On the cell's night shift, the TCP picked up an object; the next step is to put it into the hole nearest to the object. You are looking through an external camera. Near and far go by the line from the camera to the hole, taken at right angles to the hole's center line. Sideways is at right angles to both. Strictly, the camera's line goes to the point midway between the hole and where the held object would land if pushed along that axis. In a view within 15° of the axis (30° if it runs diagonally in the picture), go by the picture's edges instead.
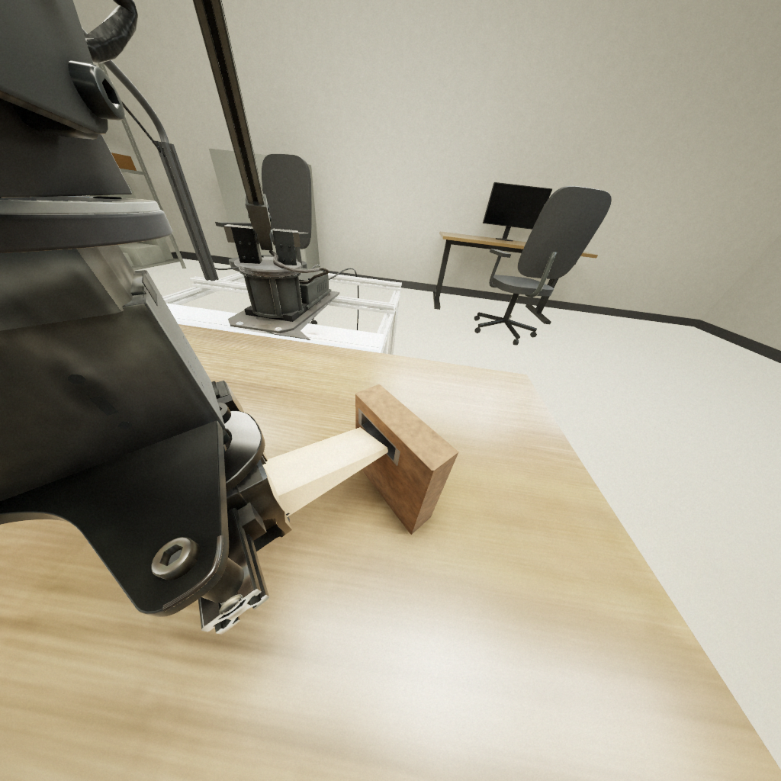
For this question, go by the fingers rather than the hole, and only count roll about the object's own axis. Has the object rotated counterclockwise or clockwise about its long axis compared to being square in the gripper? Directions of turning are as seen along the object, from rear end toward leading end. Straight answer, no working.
Counterclockwise
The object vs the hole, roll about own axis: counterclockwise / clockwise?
Counterclockwise
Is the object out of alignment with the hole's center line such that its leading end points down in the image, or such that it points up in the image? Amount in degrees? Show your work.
Leading end at [373, 438]
50 mm back along its center line: [291, 478]
If it were straight, that would be at [292, 482]
The difference has a component of 3.8 px up in the image
At about 2.03 px/mm, that's 3.8 / 2.03 = 1.9 mm
Its rear end leans asin(1.9 / 50) = 2° that way, so its leading end points down in the image
=> Down, 2 deg
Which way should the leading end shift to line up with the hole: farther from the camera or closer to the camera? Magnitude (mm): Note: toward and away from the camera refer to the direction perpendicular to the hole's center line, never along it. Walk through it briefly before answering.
Leading end at [373, 438], hole at [376, 435]
Gap along the axis ≈ 0.6 mm
Pushed straight in, it lands at [374, 438]
Its miss has a component of 3.2 px farther from the camera
Scale that way ≈ 0.68 px/mm
Offset = 3.2 / 0.68 = 4.7 mm
=> Closer, 4.7 mm
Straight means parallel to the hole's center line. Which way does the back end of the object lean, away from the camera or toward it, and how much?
Toward the camera, 2 degrees.
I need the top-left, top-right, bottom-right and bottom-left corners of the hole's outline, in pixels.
[361, 412], [395, 448], [393, 460], [361, 425]
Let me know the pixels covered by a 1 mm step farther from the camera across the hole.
0.7
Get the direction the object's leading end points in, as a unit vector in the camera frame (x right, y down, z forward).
[0.78, -0.28, 0.56]
